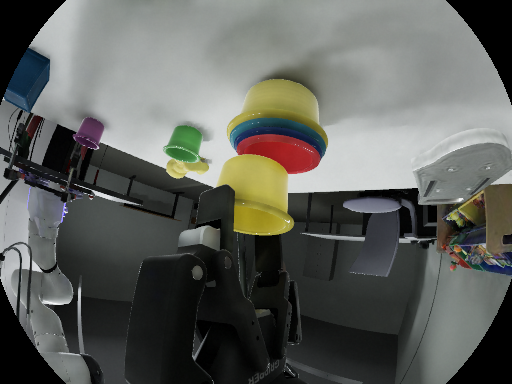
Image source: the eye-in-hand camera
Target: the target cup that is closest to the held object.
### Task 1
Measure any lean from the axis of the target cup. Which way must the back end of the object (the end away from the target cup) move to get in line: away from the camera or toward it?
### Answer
Away from the camera
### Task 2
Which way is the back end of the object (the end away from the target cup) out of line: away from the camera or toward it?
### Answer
Toward it
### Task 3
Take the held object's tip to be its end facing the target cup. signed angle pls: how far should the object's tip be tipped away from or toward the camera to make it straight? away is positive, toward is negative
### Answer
-14.0°
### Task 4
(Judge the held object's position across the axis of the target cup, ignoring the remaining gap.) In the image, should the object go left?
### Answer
No
